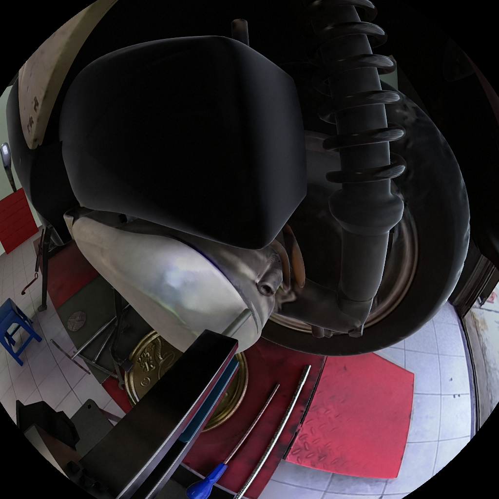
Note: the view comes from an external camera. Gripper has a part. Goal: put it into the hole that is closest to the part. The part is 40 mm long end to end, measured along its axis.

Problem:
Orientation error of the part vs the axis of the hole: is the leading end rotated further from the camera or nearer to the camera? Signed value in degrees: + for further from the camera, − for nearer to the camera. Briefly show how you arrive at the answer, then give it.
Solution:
Leading end at x=248, y=311
20 mm back along its center line: x=231, y=329
If it were straight, that would be at x=233, y=333
The difference has a component of 2.0 px nearer to the camera
At about 0.66 px/mm, that's 2.0 / 0.66 = 3.0 mm
Its back end leans asin(3.0 / 20) = 9° that way, so its leading end points further from the camera
Answer: 9

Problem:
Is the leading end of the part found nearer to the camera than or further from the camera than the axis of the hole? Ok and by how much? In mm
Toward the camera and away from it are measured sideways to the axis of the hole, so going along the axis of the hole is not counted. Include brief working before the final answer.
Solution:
Leading end at x=248, y=311, hole at x=265, y=289
Gap along the axis ≈ 20.8 mm
Pushed straight in, it lands at x=261, y=291
Its miss has a component of 3.8 px further from the camera
Scale that way ≈ 0.86 px/mm
Offset = 3.8 / 0.86 = 4.4 mm
Answer: further, 4.4 mm
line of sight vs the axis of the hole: 50 degrees
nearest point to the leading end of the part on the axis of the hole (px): x=252, y=309
